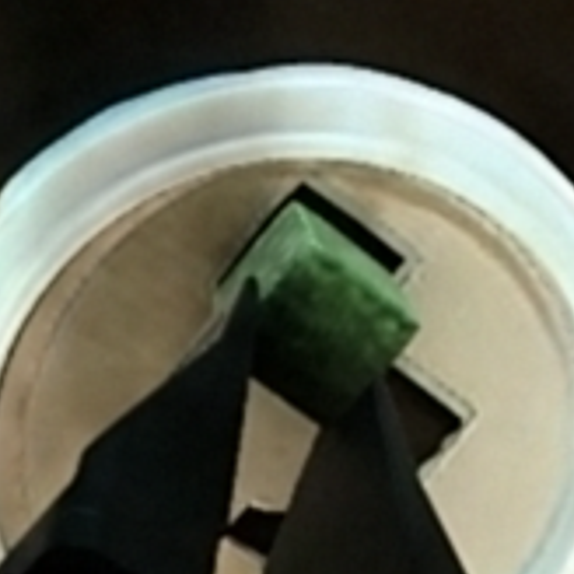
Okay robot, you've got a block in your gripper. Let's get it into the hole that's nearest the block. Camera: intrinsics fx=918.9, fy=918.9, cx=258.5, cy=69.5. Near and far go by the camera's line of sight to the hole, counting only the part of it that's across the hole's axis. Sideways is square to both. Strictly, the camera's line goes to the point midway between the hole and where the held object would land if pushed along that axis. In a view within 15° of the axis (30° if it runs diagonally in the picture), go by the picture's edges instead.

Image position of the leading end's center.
[302, 284]
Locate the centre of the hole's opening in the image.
[320, 271]
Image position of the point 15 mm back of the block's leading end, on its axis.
[311, 310]
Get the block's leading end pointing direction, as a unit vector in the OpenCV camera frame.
[-0.09, -0.15, 0.99]
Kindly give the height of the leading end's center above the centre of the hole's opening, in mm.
4.1
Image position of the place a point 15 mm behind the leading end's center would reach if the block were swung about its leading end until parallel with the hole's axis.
[314, 311]
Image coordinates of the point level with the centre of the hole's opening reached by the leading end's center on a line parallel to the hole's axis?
[299, 277]
